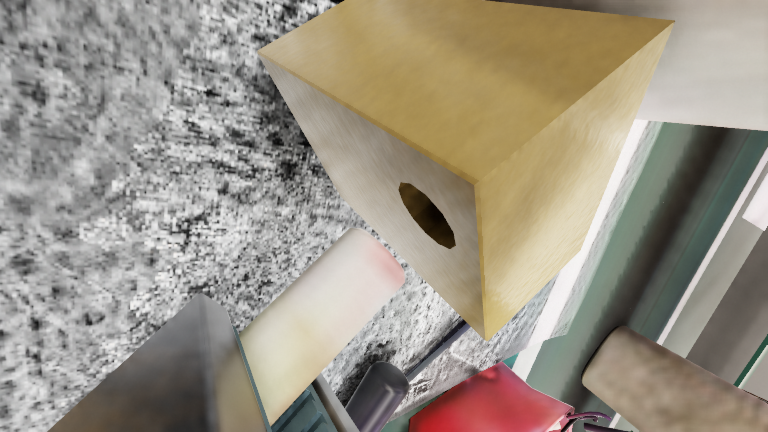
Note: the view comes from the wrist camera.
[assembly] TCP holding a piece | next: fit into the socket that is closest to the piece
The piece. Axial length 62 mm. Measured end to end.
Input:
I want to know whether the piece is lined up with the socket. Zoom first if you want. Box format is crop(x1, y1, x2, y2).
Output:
crop(80, 22, 490, 432)
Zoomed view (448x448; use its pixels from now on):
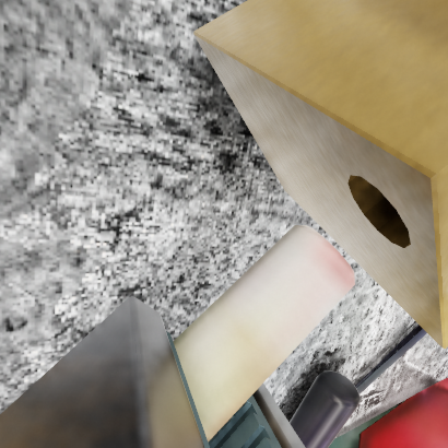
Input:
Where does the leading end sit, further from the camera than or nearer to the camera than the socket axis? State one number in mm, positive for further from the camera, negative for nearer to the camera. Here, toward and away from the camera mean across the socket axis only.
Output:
-2
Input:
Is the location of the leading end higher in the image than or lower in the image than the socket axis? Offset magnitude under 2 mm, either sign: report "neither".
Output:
neither
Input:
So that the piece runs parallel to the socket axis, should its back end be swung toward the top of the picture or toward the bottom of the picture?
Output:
up
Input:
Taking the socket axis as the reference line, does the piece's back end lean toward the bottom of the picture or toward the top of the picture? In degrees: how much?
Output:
6 degrees down
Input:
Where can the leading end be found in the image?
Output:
(329, 249)
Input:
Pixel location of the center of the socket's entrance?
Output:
(377, 212)
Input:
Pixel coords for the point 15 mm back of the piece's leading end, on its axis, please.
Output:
(255, 324)
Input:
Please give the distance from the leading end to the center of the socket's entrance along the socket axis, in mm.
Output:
10
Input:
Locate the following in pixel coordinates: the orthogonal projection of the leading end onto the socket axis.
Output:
(328, 251)
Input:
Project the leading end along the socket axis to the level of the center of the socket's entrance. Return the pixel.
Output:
(380, 208)
